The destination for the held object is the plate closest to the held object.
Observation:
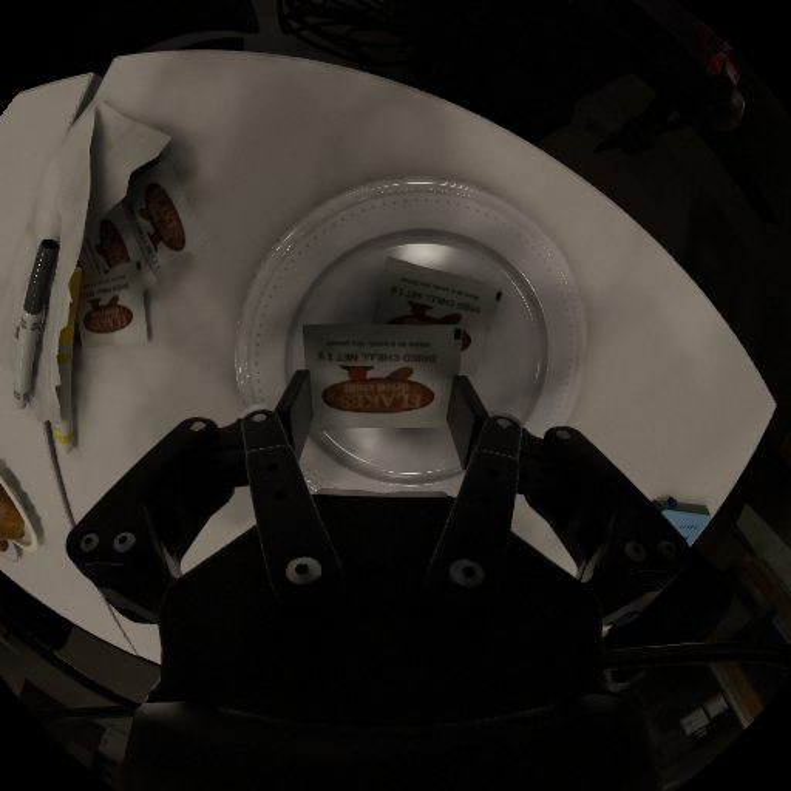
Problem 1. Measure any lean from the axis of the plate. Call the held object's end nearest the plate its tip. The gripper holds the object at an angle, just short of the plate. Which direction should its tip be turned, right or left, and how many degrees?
Left, 4 degrees

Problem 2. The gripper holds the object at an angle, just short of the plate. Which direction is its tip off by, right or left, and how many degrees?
Right, 4 degrees

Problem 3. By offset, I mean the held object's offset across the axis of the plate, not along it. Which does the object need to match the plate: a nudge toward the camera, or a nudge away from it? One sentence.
It needs a nudge away from the camera.

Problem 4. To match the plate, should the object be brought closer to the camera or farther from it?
Farther

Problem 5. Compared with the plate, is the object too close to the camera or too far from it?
Too close

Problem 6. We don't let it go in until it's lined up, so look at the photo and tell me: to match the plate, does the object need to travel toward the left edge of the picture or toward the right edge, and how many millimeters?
Toward the right edge, 19 mm
